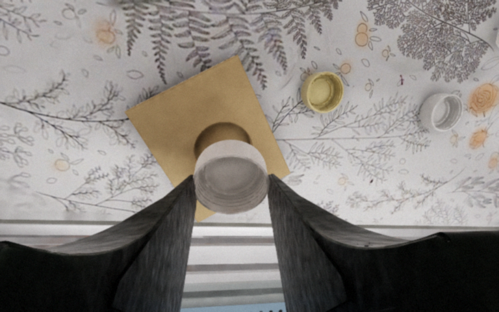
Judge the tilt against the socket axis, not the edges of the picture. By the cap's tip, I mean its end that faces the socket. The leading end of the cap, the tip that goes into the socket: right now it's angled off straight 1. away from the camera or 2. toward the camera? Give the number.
2
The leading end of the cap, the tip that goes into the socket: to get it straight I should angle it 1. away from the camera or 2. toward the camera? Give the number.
1
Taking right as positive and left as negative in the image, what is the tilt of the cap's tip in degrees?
13°
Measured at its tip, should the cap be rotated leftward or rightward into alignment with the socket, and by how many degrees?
Leftward, 13°
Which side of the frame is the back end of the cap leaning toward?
Left
